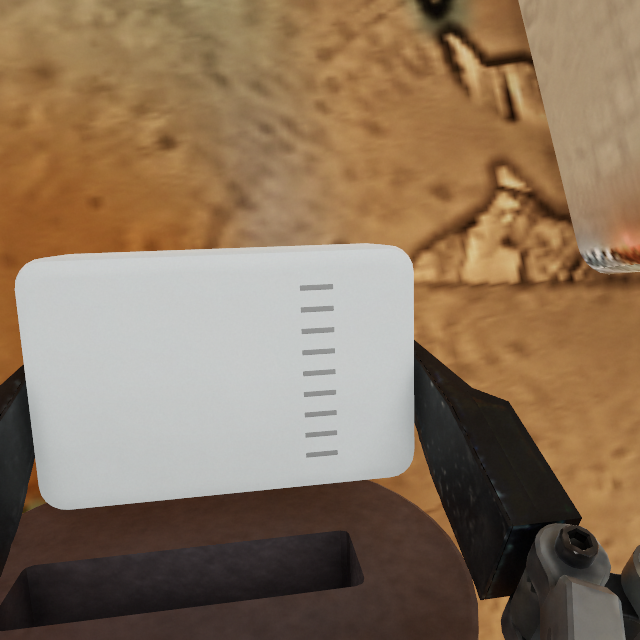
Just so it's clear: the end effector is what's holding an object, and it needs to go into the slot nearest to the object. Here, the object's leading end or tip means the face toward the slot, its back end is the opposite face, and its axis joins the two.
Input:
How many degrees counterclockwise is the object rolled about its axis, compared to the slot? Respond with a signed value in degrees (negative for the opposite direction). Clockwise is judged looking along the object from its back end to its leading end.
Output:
1

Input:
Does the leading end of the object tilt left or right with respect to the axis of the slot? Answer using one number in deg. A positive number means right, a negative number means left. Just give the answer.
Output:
-1

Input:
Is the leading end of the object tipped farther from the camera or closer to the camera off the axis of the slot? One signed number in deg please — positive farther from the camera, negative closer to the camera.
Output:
0

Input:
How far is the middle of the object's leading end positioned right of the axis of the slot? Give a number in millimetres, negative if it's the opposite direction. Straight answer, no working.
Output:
13.0

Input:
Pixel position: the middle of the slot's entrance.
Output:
(188, 575)

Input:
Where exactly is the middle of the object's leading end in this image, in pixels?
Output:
(236, 475)

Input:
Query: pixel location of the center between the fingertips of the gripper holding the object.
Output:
(229, 336)

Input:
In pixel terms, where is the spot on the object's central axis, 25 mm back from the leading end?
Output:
(230, 370)

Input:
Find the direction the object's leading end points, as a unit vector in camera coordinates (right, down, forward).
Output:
[0.03, 0.99, 0.16]

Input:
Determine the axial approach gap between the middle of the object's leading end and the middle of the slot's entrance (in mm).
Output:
23.9

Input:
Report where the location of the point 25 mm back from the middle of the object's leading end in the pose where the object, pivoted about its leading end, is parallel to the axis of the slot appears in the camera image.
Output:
(229, 370)

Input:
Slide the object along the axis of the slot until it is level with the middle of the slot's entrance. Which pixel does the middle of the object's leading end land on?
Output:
(243, 568)
